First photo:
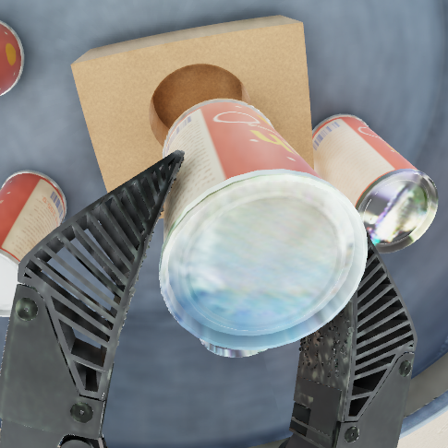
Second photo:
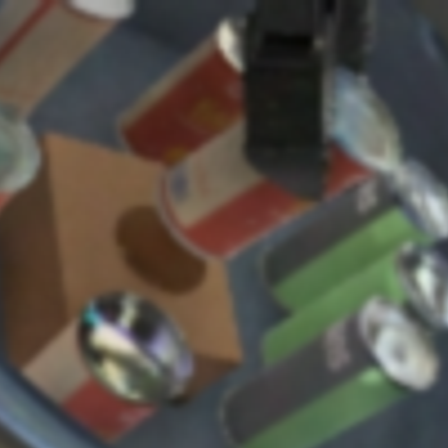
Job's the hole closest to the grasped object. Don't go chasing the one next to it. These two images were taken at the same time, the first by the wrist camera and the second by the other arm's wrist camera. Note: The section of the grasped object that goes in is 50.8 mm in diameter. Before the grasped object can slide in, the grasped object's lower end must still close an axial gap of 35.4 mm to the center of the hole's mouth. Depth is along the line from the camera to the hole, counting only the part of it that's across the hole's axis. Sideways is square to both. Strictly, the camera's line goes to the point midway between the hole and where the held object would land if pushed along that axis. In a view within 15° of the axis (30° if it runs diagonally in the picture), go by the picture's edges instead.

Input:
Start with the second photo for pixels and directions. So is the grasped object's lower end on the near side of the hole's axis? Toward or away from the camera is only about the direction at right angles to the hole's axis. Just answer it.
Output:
Yes
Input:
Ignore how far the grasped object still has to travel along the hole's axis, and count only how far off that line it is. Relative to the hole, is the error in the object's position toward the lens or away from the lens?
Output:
Toward the lens
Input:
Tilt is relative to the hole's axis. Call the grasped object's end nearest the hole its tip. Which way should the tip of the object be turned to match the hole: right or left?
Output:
Right
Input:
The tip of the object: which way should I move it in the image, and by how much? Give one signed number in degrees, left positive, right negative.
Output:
-5°
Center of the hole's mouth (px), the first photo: (200, 114)
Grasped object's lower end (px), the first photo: (221, 156)
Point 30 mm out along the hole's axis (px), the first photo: (204, 136)
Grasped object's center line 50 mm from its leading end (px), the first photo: (241, 206)
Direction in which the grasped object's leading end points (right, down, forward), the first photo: [-0.17, -0.34, 0.92]
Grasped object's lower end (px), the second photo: (198, 213)
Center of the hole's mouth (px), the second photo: (161, 249)
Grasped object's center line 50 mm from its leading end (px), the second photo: (286, 158)
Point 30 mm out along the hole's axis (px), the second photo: (203, 214)
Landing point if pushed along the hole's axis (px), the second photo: (148, 255)
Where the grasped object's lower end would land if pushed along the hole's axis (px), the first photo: (214, 127)
